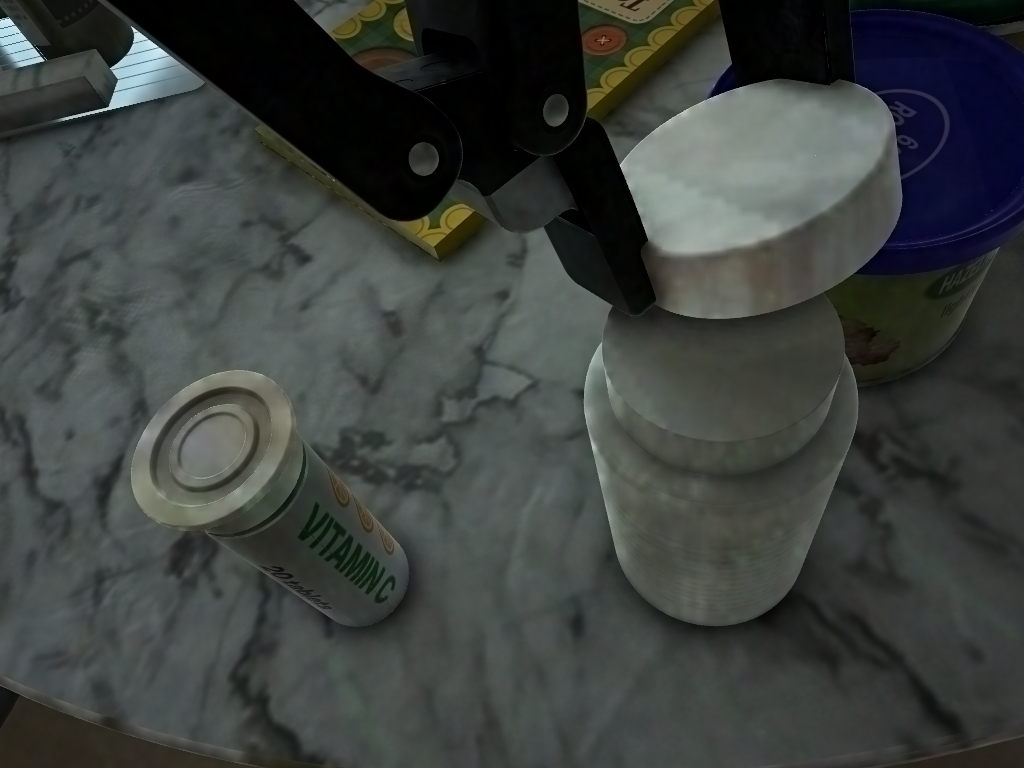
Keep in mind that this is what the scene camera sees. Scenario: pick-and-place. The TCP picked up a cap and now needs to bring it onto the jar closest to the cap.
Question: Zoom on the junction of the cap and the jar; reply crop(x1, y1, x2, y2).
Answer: crop(510, 40, 1010, 540)
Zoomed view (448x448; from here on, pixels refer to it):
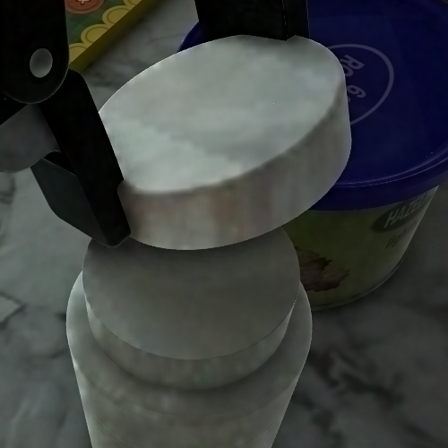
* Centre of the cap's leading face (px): (218, 163)
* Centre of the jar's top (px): (187, 266)
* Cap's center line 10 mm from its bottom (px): (207, 122)
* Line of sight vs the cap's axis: 53 degrees
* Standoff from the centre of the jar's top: 7.5 mm
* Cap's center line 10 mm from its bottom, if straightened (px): (222, 125)
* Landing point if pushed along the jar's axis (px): (216, 189)

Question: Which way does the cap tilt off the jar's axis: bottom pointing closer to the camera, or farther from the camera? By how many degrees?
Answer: Closer, 8 degrees

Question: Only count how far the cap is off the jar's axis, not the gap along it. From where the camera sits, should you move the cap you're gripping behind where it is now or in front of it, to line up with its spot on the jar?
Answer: In front

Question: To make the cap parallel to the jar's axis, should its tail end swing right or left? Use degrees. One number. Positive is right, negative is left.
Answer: 16

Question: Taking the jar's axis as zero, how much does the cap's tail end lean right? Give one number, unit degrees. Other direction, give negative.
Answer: -16
